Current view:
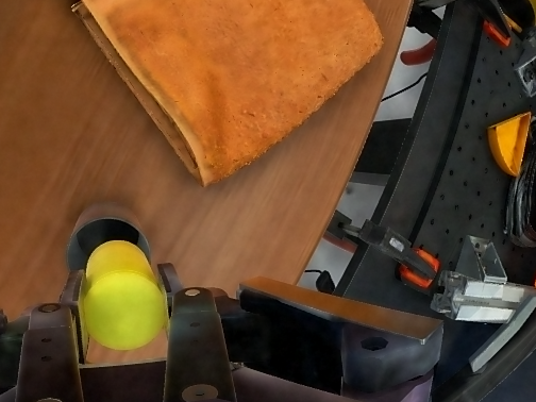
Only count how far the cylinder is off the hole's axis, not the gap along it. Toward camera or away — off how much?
2 mm away from the camera.

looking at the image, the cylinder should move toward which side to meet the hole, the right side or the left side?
the left side

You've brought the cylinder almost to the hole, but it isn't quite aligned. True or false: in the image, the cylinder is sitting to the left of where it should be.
False

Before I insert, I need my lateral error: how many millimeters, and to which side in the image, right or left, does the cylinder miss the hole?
4 mm, right

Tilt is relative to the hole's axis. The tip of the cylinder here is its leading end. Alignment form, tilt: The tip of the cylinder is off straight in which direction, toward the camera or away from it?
The tip is off straight by 2° away from the camera.

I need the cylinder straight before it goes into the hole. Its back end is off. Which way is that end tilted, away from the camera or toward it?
Toward the camera.

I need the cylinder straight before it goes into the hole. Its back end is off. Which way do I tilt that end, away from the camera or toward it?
Away from the camera.
